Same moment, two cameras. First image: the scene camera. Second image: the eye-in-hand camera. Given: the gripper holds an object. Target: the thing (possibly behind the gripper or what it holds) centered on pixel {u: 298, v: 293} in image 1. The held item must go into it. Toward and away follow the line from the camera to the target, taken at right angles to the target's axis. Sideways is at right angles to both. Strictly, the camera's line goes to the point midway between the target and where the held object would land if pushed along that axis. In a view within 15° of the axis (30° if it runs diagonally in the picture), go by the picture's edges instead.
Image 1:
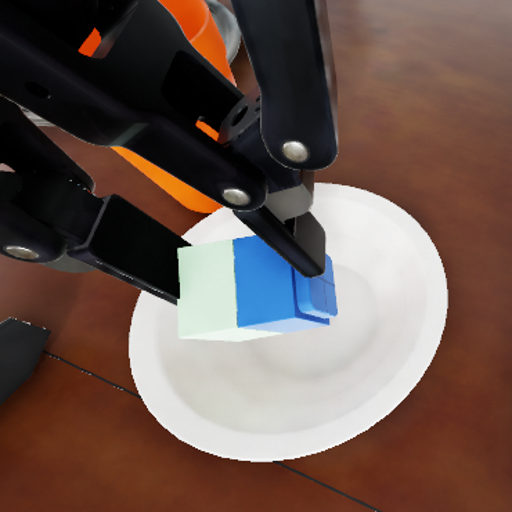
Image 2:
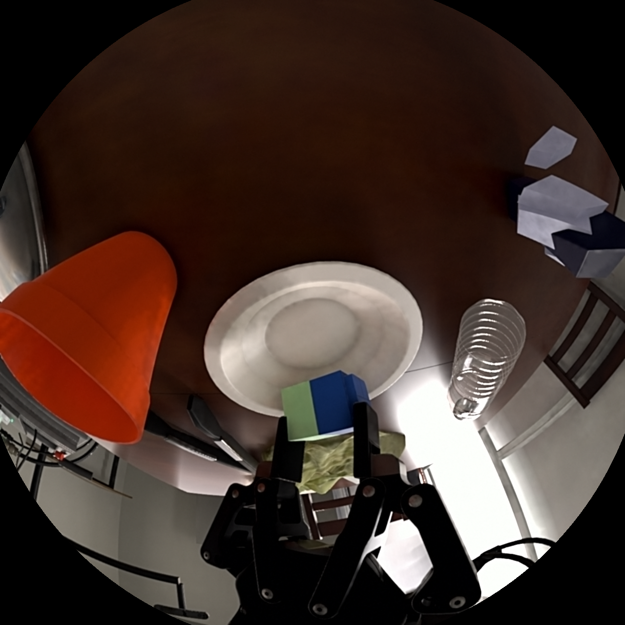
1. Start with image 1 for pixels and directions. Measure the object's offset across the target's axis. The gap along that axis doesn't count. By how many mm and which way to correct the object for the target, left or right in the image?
6.4 mm right
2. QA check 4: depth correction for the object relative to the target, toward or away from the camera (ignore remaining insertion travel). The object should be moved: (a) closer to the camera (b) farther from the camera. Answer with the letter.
b
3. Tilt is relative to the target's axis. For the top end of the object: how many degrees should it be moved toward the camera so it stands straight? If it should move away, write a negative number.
-8.7°
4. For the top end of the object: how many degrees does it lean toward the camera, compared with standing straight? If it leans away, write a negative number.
+8.7°
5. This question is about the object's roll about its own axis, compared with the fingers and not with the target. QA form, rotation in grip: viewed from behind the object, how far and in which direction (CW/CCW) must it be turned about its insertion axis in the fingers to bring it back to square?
2.1° CCW
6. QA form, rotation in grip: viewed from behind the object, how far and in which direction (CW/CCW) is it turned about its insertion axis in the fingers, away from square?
2.1° CW
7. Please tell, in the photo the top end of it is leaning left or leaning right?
left
